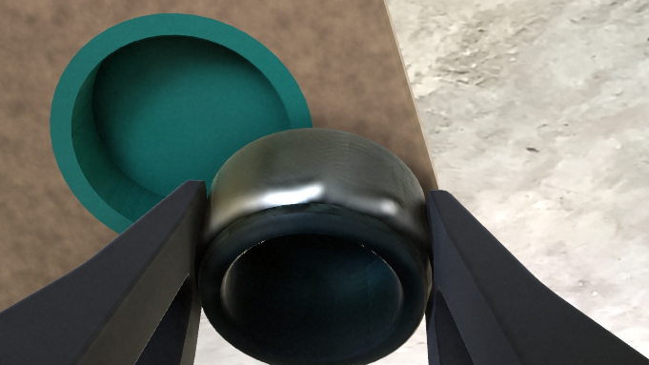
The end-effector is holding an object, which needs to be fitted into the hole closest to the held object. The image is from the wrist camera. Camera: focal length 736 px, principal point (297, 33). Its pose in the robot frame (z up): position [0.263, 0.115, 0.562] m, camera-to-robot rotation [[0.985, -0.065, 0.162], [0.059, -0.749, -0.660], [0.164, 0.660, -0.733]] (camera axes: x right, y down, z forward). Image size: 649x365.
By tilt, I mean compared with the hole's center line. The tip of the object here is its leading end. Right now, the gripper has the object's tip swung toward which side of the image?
Left
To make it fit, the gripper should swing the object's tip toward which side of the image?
Right
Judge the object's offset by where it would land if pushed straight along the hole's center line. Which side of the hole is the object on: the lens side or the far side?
the far side
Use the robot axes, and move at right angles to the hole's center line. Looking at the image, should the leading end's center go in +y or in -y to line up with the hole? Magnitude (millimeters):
7.0 mm +y
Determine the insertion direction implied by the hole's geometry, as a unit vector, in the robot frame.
[0.23, -0.38, -0.90]
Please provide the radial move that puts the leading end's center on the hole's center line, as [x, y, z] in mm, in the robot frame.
[-22.0, 7.0, -8.7]
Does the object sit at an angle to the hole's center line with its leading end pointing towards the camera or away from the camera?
Towards
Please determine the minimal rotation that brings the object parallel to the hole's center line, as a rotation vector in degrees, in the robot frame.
[-10, -1, -2]
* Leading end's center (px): (316, 212)
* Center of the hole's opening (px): (181, 140)
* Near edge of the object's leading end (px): (343, 127)
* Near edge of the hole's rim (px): (201, 38)
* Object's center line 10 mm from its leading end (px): (313, 259)
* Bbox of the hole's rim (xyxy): [71, 35, 291, 235]
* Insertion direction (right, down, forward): [0.06, -0.32, 0.94]
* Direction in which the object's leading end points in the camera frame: [0.06, -0.49, 0.87]
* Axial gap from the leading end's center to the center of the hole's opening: 5.2 mm
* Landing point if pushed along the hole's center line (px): (317, 195)
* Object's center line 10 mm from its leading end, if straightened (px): (314, 249)
